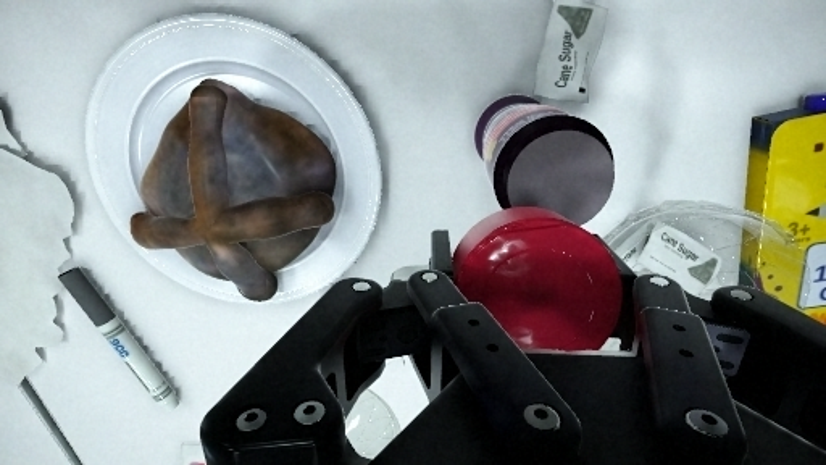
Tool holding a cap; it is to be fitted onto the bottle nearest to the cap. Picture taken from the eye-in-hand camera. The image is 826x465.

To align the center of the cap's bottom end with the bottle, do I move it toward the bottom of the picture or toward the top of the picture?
Up
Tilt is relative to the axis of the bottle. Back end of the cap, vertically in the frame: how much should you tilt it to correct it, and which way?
11°, down
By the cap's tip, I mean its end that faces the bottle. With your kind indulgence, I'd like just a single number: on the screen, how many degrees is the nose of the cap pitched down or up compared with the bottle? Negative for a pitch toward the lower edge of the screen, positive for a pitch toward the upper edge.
-11°
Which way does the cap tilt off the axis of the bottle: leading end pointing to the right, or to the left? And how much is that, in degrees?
0°
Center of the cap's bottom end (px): (521, 279)
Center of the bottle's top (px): (560, 183)
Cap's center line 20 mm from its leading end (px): (536, 300)
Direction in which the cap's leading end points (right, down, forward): [0.03, -0.20, 0.98]
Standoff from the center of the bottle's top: 38.9 mm
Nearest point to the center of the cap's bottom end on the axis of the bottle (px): (594, 218)
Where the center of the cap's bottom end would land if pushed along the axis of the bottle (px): (503, 234)
